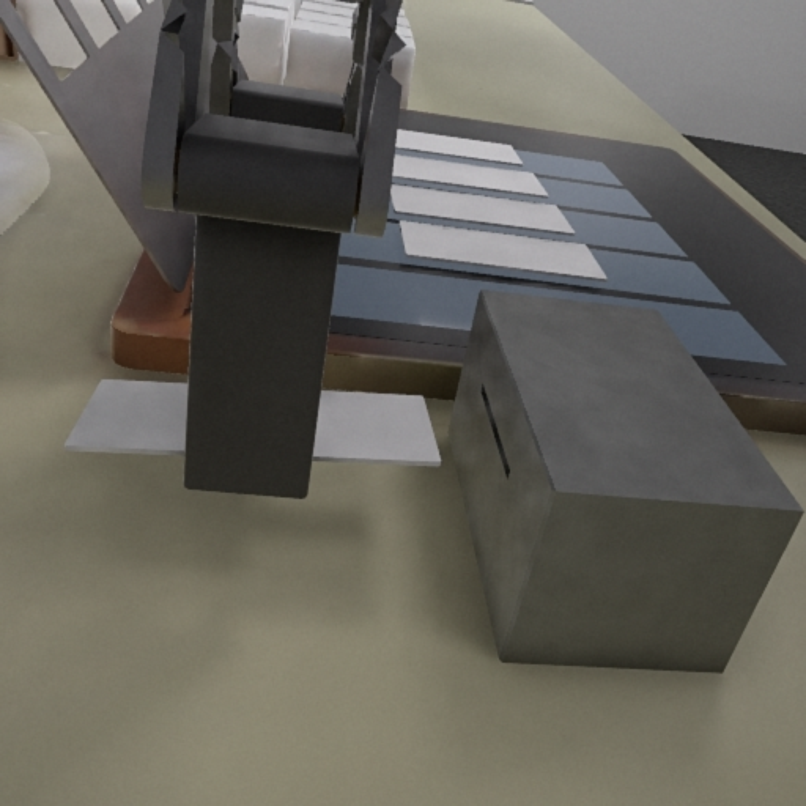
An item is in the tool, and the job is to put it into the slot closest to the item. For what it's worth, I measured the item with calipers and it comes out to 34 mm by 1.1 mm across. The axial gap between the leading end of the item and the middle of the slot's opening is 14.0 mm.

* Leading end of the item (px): (431, 428)
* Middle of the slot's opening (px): (494, 427)
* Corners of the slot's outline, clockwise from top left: (482, 382), (510, 470), (507, 480), (480, 391)
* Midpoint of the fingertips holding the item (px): (255, 423)
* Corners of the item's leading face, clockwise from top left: (423, 395), (441, 461), (440, 466), (422, 400)
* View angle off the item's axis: 81°
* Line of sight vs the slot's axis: 75°
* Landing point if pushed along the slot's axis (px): (492, 433)
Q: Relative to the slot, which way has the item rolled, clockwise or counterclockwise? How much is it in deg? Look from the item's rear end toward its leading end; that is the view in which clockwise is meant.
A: 8° counterclockwise
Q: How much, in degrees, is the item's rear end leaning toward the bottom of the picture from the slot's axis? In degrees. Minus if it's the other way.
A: +2
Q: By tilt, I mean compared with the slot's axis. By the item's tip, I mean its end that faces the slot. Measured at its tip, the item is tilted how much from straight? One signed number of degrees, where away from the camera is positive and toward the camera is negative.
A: -2°
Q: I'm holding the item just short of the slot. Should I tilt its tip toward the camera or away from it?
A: Away from the camera.
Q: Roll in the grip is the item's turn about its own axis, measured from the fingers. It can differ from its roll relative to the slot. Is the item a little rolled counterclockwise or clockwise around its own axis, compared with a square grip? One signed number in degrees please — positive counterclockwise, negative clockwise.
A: 0
